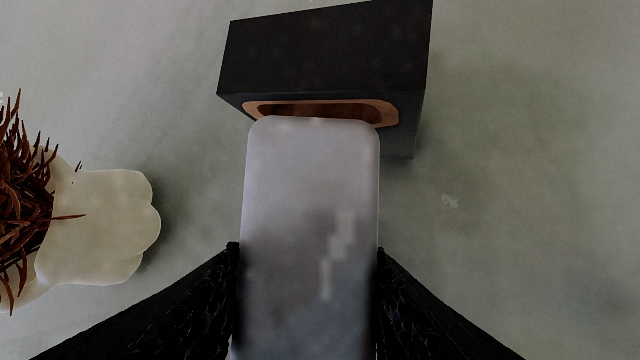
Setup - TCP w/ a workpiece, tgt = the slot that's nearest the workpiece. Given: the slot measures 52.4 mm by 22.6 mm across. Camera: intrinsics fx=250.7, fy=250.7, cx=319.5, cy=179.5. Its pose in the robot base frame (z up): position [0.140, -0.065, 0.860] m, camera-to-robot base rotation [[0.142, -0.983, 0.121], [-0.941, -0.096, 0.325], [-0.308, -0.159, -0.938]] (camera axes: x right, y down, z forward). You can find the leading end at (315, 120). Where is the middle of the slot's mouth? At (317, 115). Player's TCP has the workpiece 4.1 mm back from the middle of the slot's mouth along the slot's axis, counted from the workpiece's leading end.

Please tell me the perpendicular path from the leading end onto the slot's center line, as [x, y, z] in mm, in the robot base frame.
[0.0, 1.4, -5.1]

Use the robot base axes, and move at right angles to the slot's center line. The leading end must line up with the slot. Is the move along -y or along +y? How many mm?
1.4 mm +y

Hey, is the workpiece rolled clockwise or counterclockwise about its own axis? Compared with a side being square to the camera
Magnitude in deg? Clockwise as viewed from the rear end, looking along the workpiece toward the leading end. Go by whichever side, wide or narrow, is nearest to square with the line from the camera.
1° counterclockwise

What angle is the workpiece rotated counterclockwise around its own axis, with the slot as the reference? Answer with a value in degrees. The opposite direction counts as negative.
-19

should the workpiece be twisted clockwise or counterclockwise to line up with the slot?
counterclockwise

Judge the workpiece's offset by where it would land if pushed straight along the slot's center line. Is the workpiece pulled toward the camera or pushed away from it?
pulled

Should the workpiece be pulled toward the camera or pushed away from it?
pushed

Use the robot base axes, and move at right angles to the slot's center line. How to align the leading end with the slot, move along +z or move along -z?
-z

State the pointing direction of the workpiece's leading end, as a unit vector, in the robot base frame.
[1.00, 0.09, 0.03]

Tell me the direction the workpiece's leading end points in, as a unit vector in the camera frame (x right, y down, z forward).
[0.05, -0.99, 0.12]

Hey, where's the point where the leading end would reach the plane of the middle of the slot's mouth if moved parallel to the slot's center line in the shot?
(316, 110)
